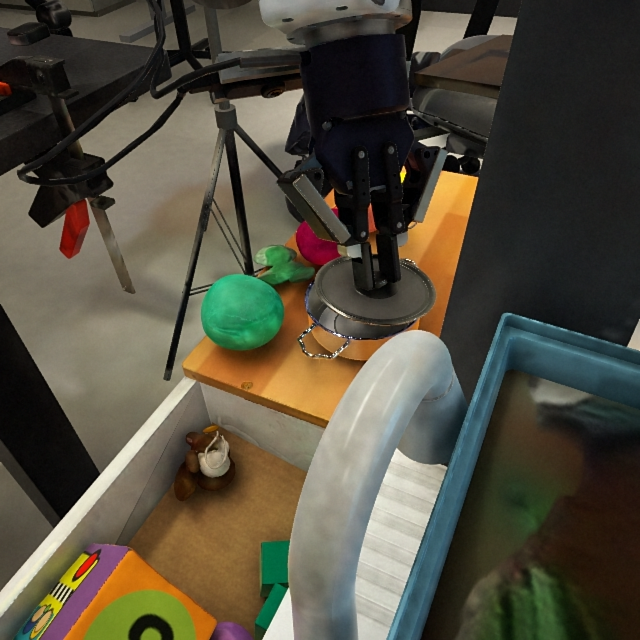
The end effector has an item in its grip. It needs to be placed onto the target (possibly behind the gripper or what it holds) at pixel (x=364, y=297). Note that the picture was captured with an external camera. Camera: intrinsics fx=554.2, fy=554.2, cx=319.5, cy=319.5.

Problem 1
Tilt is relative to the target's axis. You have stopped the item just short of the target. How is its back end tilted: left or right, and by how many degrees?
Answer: Right, 5°

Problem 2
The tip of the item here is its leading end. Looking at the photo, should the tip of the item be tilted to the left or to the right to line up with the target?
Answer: To the right.

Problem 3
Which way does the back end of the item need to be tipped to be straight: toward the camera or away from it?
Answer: The back end needs to be tipped toward the camera.

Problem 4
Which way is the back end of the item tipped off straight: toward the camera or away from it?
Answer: The back end is tipped away from the camera.

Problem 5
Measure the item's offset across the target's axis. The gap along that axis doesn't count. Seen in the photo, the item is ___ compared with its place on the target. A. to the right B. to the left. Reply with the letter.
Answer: A

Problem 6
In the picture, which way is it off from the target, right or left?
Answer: right

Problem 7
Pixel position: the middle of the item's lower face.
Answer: (374, 288)

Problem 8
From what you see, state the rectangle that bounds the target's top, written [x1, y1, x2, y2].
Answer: [304, 261, 424, 339]

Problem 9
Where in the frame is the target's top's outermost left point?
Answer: (304, 295)

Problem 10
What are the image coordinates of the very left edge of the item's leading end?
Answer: (314, 282)

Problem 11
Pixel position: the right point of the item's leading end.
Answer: (435, 294)

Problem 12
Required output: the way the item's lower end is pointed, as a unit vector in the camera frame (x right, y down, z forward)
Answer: [-0.06, 0.78, 0.63]

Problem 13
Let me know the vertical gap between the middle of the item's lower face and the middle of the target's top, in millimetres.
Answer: 11.5

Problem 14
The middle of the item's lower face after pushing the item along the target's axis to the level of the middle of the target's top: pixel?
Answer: (374, 299)
